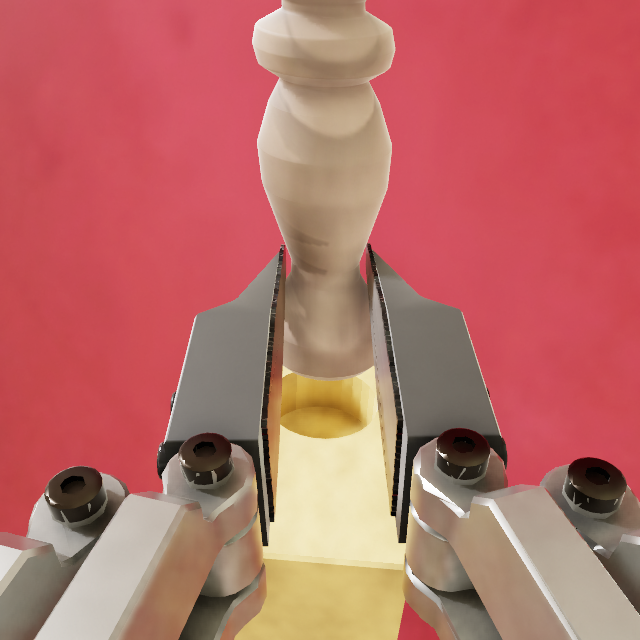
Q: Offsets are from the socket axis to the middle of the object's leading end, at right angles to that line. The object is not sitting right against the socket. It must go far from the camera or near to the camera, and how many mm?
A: Far from the camera, by 9.2 mm.

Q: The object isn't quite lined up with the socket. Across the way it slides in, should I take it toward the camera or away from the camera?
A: away

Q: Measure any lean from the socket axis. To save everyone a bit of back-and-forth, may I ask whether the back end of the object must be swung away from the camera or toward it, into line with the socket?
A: Toward

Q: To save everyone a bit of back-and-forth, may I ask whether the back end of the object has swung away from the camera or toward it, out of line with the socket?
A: Away
